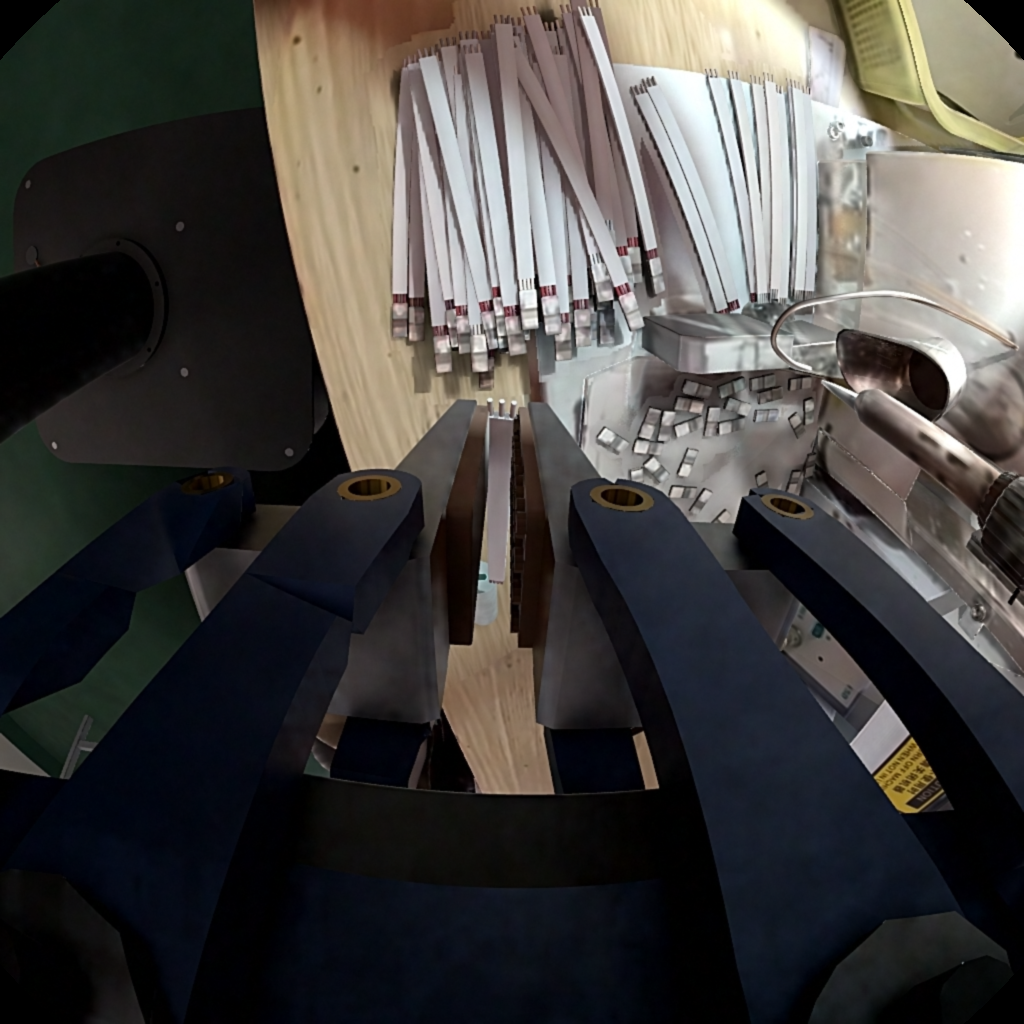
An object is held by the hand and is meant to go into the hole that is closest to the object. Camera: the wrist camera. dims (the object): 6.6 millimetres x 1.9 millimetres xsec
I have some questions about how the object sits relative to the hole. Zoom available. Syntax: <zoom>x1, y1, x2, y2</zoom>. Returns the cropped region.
<zoom>450, 540, 560, 650</zoom>
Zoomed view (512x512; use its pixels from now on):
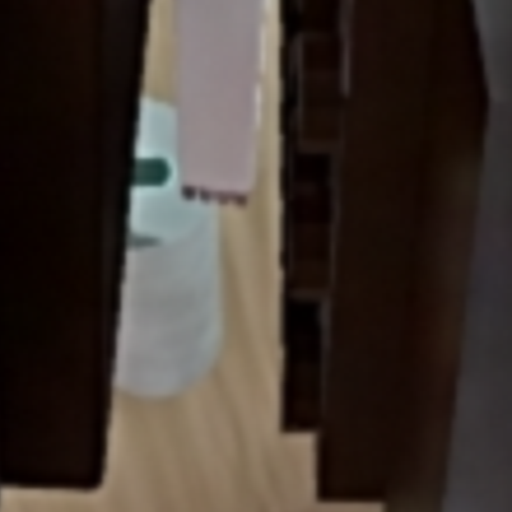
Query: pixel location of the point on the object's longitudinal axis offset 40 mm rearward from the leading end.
[220, 17]
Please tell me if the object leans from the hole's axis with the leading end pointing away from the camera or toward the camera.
Away
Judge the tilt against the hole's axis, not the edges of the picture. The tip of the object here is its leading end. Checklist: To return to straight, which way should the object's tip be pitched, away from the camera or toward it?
The tip should be pitched 2° toward the camera.
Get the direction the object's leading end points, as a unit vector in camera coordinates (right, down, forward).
[-0.04, 0.45, 0.89]
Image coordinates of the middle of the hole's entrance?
[131, 172]
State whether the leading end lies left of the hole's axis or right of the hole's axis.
Right
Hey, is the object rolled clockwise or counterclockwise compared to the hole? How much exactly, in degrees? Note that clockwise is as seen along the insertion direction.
Clockwise, 10 deg
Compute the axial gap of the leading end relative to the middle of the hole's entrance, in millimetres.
17.8 mm
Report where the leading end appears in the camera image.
[215, 197]
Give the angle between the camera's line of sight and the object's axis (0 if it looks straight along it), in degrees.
19 deg
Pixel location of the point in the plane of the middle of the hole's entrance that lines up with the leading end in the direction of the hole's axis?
[217, 263]
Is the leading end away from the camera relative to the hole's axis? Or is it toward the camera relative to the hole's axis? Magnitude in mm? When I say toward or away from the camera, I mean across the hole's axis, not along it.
Toward, 10.1 mm
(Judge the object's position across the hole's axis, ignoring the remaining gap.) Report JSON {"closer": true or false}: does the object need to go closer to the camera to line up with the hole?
{"closer": false}
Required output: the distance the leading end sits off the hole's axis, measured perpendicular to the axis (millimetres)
12.5 mm
